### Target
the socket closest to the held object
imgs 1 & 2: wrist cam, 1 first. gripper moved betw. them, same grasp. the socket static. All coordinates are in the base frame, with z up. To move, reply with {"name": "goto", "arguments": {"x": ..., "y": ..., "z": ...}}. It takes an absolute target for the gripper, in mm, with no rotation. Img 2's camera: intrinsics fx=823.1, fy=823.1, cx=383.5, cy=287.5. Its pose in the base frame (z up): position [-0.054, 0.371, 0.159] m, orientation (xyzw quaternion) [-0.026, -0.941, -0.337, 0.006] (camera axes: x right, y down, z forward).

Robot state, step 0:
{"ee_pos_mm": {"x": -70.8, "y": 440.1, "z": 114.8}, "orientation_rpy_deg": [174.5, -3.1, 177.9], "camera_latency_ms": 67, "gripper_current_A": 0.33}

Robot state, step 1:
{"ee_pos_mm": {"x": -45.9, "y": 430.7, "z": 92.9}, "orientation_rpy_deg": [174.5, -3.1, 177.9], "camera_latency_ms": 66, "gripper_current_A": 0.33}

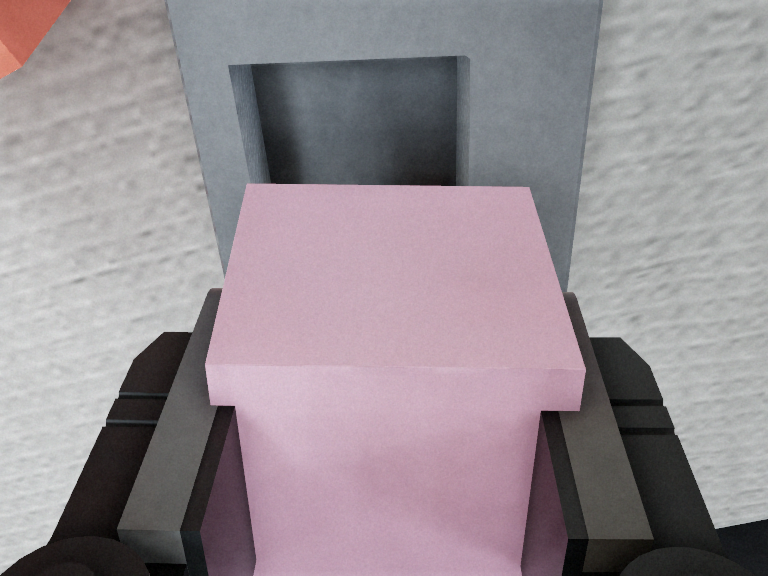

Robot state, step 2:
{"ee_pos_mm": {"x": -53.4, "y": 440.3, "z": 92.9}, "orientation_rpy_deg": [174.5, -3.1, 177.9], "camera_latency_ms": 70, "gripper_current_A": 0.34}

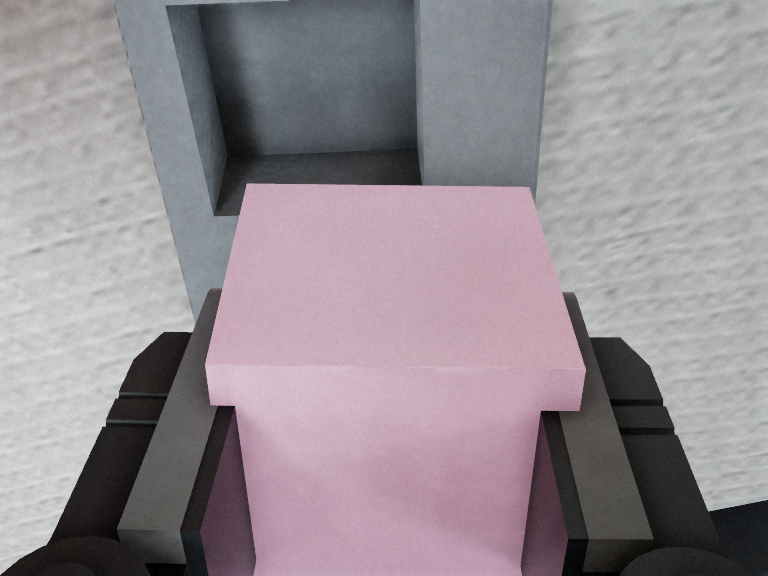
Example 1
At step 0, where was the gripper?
{"x": -70.8, "y": 440.1, "z": 114.8}

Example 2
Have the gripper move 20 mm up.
{"name": "goto", "arguments": {"x": -53.4, "y": 440.3, "z": 112.9}}
